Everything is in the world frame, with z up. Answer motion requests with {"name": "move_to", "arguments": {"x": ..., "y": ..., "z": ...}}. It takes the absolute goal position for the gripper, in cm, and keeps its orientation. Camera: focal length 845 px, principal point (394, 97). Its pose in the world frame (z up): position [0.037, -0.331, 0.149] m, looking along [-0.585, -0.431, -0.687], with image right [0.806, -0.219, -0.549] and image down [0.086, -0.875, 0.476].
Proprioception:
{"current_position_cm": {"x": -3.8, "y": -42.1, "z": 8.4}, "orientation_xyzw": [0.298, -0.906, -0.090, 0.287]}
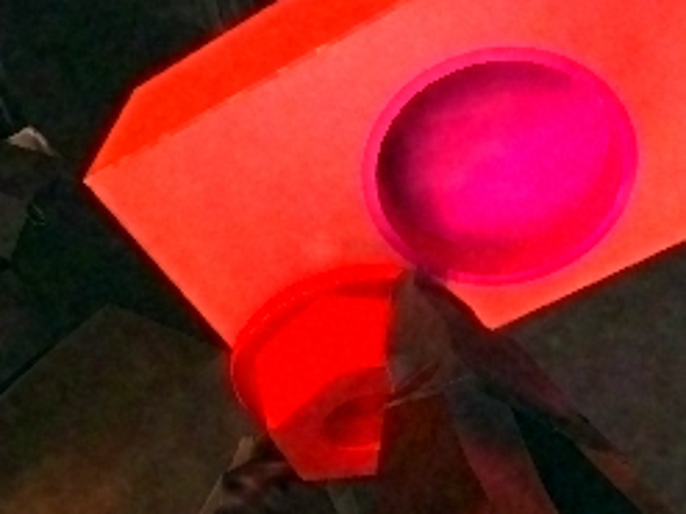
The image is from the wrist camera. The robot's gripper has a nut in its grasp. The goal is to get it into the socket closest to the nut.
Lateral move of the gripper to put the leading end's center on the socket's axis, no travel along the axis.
{"name": "move_to", "arguments": {"x": -1.6, "y": -40.6, "z": 6.8}}

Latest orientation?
[0.298, -0.906, -0.090, 0.287]

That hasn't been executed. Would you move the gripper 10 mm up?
{"name": "move_to", "arguments": {"x": -3.8, "y": -42.1, "z": 9.4}}
